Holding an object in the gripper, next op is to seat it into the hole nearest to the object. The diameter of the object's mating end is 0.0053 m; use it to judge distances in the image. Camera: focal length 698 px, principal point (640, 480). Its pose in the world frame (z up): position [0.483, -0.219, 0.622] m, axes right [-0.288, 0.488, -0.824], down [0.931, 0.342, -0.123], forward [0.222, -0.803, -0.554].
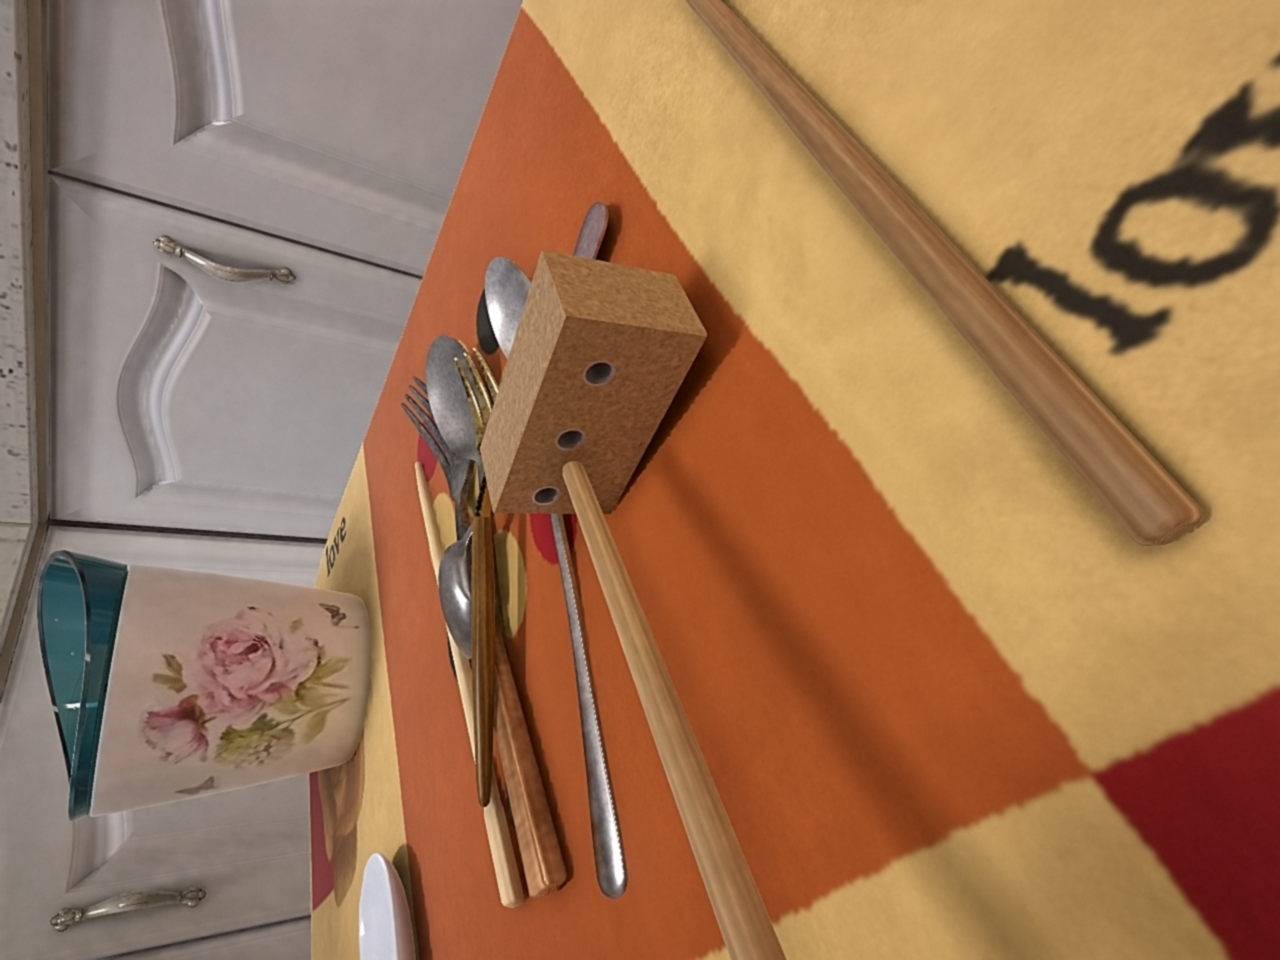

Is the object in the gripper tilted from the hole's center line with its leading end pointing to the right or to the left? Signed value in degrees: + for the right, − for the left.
-2

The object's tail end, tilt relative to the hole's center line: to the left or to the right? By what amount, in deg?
Right, 2°

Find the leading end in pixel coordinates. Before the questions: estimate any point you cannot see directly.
(572, 468)

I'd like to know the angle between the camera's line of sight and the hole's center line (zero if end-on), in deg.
49°

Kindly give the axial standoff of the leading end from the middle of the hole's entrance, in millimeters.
5.6 mm

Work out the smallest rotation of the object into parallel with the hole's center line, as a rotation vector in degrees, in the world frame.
[-4, 2, -11]

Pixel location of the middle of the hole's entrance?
(570, 439)

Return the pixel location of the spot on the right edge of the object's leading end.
(582, 464)

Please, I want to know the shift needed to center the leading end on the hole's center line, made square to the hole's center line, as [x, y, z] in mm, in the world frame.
[-3.3, 1.8, 0.8]

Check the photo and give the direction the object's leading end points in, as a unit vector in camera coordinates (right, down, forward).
[-0.30, -0.61, 0.74]

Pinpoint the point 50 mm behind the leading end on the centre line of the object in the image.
(633, 630)

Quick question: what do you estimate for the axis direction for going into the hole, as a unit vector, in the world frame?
[-0.49, -0.87, 0.00]

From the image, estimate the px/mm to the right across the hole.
4.2

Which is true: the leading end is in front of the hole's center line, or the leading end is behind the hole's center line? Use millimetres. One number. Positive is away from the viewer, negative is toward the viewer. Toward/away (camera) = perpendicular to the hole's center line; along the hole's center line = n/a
3.5

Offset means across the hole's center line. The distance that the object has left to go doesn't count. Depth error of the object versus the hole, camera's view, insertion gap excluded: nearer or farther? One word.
farther

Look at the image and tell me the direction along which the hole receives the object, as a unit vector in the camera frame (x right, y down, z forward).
[-0.29, -0.75, 0.59]

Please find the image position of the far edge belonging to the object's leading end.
(574, 476)

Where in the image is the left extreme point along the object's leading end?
(561, 471)

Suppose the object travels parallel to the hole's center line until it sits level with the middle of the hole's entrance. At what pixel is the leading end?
(566, 450)

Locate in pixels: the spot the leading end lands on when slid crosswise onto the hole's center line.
(576, 457)

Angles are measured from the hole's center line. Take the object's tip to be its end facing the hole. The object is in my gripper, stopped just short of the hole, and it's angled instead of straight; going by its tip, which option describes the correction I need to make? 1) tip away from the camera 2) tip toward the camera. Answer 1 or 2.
2

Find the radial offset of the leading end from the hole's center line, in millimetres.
3.8 mm

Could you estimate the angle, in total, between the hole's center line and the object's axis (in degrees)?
12°
